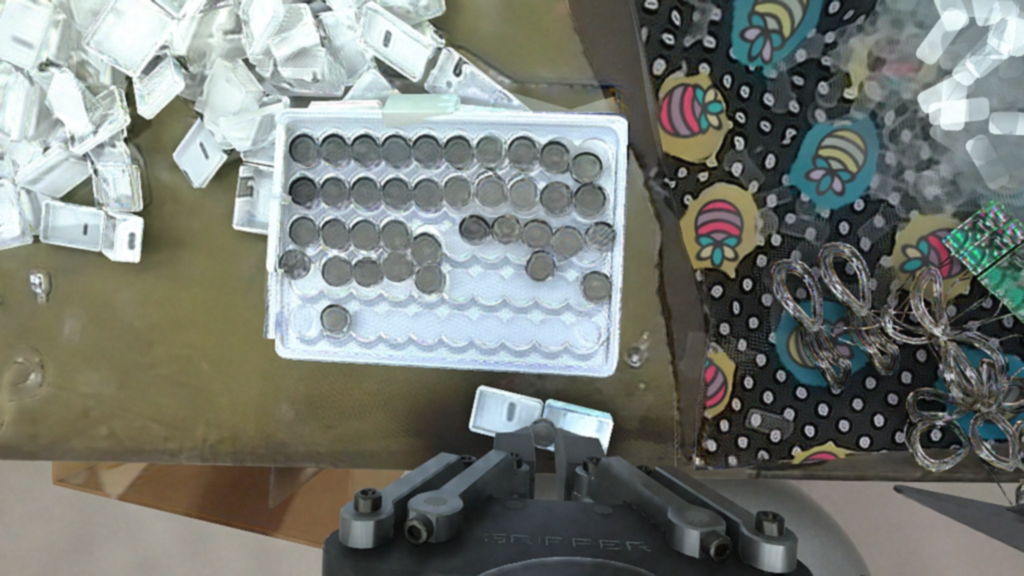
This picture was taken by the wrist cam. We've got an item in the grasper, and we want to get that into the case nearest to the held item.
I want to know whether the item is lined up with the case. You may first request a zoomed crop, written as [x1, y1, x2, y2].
[430, 340, 650, 560]
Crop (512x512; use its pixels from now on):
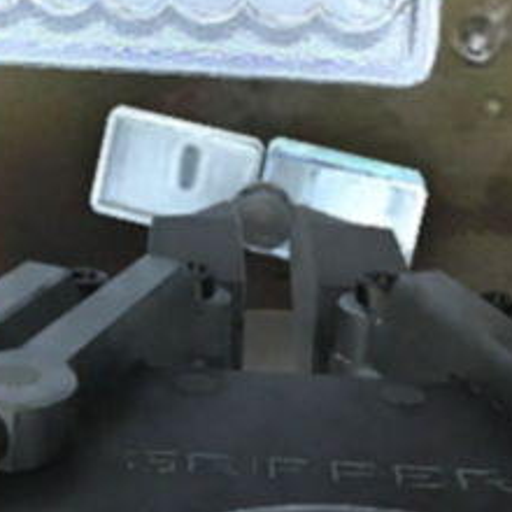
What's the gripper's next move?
Tilt the item's rear end 5° left, pivoting on its leading end. Shift the item 12.5 mm right. Then push it straight in.
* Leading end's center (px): (261, 212)
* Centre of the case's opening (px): (336, 218)
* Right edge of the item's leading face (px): (296, 214)
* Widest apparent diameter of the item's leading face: 69 px
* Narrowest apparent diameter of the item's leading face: 67 px
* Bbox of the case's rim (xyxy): [254, 156, 419, 280]
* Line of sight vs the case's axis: 18°
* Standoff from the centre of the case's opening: 3.5 mm
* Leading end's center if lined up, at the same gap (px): (336, 225)
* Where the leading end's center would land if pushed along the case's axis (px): (262, 205)
